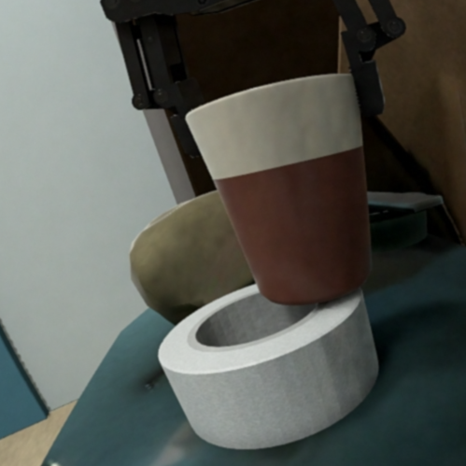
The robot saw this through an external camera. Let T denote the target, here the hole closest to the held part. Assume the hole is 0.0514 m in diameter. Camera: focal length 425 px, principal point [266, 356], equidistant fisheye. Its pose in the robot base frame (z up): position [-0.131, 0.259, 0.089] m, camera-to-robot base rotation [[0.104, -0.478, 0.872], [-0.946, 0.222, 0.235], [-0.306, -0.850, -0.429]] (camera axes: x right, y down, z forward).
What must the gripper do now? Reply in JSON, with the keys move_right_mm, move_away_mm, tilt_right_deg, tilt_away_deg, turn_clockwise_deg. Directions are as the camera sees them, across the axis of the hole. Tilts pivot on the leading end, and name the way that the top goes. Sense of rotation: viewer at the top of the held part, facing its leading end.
{"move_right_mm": -26.4, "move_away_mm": -4.3, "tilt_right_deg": -3, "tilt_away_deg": 3, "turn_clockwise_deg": 0}

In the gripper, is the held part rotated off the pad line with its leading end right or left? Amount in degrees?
1 degree left

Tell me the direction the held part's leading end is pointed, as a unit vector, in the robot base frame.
[0.04, 0.07, -1.00]

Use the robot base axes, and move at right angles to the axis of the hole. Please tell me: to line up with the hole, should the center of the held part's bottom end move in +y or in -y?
+y

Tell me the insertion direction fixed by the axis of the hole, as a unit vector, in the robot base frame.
[0.00, 0.00, -1.00]

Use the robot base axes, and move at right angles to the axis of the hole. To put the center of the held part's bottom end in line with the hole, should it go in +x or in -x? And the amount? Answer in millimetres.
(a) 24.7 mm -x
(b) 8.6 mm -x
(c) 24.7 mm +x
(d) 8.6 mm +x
b

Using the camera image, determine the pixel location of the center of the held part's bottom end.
[316, 282]

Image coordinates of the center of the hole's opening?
[256, 313]

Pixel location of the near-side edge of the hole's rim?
[258, 339]

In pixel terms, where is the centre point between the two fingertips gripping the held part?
[285, 131]

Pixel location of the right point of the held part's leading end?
[368, 269]

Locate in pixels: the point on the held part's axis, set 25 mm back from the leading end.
[302, 222]

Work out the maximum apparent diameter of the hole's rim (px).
131

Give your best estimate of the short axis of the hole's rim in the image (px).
44

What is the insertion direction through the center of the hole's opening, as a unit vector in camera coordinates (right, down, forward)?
[0.31, 0.85, 0.43]

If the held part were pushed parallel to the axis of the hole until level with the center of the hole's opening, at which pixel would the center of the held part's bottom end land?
[318, 290]

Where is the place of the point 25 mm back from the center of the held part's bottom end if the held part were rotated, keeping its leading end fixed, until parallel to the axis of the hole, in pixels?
[298, 222]
